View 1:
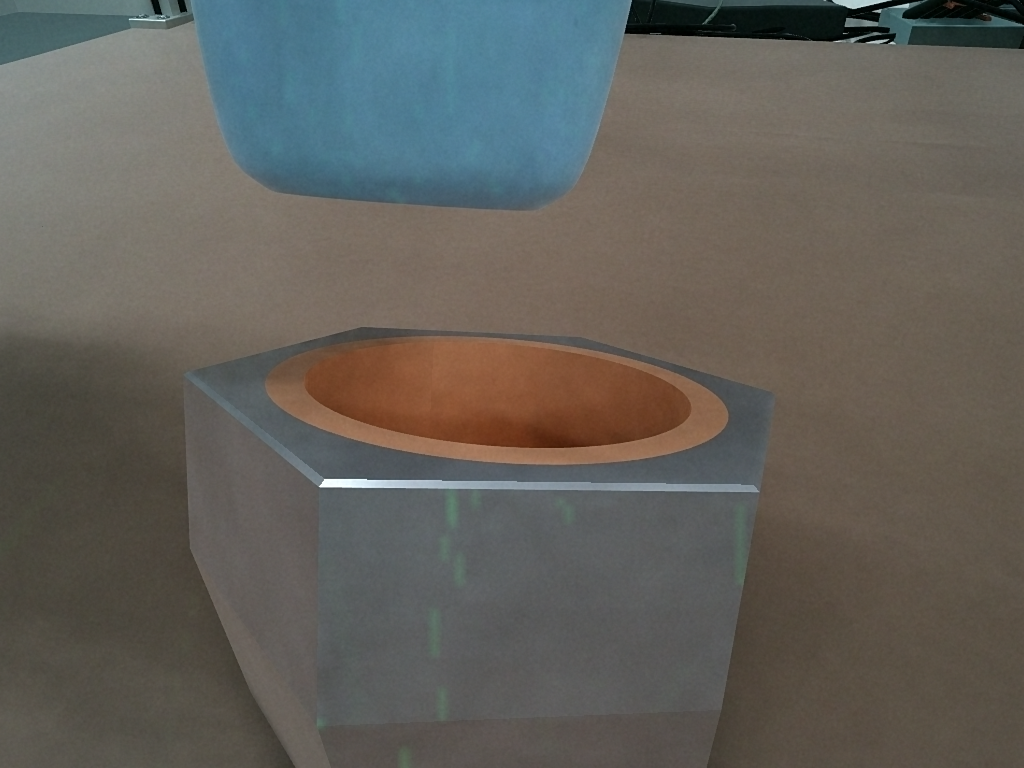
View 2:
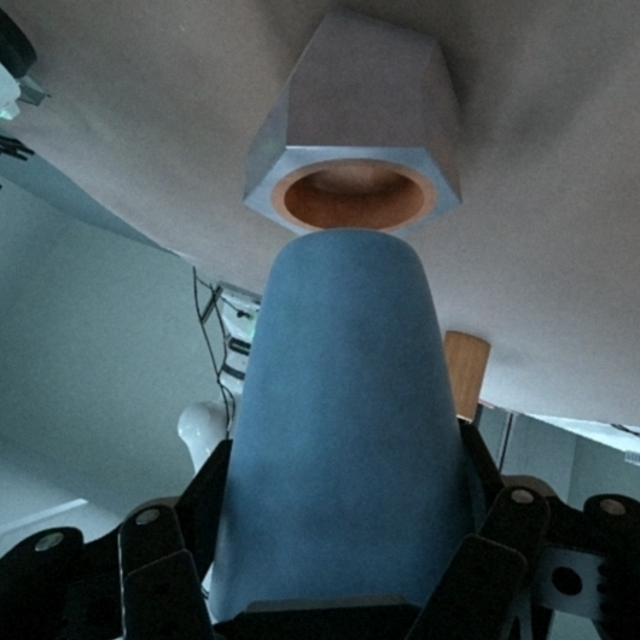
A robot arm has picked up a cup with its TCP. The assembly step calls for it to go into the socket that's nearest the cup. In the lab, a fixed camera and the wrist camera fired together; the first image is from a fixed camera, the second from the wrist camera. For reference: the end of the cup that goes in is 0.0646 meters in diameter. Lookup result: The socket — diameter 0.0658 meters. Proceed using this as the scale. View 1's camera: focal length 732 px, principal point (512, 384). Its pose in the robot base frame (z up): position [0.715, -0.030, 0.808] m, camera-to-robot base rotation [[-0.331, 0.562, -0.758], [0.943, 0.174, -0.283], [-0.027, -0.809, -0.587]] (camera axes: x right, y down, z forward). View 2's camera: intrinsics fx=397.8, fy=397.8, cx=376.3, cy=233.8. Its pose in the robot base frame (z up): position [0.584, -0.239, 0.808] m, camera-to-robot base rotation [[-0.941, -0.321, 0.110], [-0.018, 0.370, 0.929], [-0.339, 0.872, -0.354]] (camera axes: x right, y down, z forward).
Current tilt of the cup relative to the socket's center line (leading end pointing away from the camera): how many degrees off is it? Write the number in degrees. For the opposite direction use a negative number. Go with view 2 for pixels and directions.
0.1

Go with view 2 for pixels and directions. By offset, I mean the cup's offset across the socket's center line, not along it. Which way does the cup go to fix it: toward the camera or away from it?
Away from the camera, 17.4 mm.

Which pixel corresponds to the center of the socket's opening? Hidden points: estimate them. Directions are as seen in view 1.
(499, 382)

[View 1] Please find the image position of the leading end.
(408, 200)

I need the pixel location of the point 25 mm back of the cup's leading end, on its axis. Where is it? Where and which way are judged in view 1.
(414, 39)

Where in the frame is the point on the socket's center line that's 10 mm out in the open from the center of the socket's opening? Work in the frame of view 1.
(503, 326)

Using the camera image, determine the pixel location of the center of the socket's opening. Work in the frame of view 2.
(354, 204)

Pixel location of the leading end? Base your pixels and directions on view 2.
(348, 249)

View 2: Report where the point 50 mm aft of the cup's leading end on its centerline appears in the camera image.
(348, 380)

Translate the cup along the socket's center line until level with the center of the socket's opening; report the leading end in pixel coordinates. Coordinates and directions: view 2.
(347, 185)

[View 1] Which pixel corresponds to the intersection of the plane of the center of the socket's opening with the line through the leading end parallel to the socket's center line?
(401, 370)

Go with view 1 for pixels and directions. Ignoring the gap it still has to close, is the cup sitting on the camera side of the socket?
No

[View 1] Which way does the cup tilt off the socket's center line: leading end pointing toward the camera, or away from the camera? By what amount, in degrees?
away, 0.1 deg
